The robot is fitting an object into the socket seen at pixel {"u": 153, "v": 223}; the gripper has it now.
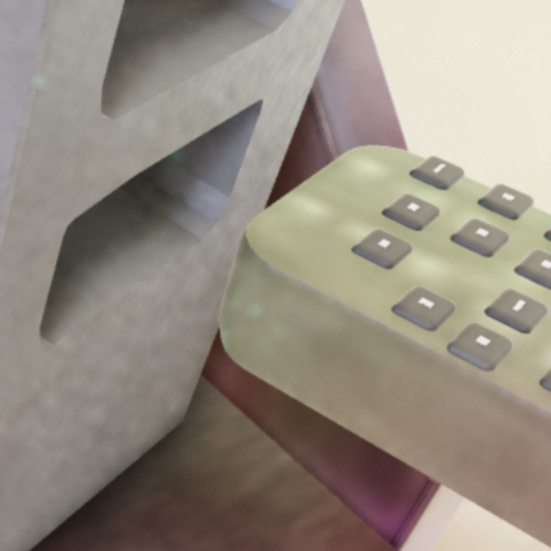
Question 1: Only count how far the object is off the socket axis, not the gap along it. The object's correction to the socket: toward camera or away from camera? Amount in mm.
Toward camera, 11.9 mm.

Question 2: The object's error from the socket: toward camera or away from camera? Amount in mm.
Away from camera, 11.9 mm.

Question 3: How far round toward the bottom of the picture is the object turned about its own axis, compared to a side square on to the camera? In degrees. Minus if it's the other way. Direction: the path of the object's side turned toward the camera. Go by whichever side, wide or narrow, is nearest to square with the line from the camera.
34

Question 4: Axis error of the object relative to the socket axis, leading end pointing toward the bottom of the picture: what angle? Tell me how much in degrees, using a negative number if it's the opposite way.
4

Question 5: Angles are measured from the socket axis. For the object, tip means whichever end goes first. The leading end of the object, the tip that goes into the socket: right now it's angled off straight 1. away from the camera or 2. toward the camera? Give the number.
1

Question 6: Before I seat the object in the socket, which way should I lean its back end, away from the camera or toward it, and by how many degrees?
Away from the camera, by 2 degrees.
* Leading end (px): (283, 232)
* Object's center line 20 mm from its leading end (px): (418, 300)

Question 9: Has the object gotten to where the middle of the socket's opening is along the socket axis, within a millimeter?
No
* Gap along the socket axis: 12.5 mm
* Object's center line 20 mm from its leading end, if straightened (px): (413, 310)
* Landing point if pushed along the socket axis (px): (209, 188)
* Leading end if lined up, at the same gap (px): (229, 270)
